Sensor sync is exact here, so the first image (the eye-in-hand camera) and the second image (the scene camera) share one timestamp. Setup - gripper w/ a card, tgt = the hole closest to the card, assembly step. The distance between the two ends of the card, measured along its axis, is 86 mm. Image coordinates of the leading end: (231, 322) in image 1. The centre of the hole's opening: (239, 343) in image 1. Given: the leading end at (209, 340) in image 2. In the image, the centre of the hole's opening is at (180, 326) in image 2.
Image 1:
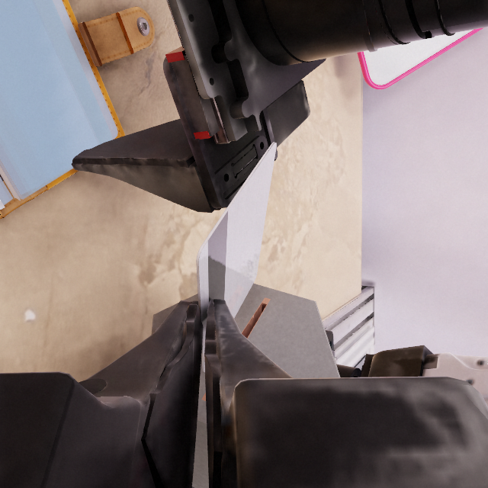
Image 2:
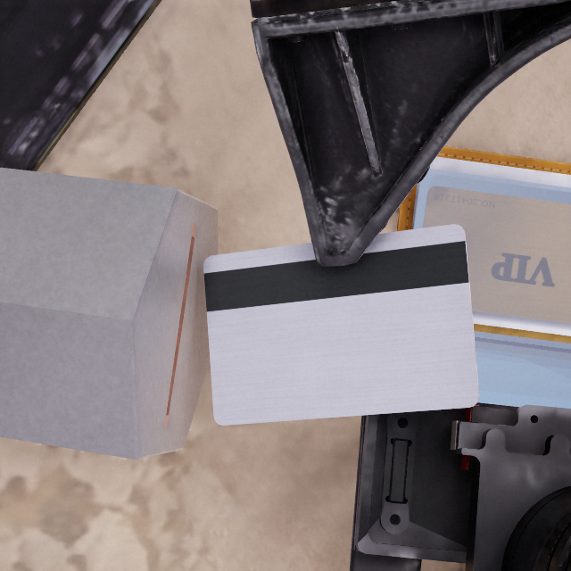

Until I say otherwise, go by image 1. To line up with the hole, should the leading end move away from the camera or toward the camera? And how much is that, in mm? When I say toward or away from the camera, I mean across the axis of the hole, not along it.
5.6 mm toward
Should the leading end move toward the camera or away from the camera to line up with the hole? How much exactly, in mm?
5.6 mm toward
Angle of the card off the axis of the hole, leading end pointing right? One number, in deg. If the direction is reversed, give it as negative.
-3
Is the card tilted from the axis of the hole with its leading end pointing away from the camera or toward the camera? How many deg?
16° away
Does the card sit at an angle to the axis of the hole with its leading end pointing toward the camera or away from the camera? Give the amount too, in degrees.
16° away
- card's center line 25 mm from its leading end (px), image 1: (233, 293)
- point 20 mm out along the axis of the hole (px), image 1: (238, 312)
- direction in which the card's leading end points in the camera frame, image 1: [-0.06, 0.60, 0.79]
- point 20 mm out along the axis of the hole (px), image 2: (241, 334)
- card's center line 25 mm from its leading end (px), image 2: (281, 333)
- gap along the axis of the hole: 8.4 mm
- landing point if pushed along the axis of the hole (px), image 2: (184, 337)
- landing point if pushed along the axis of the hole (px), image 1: (232, 334)
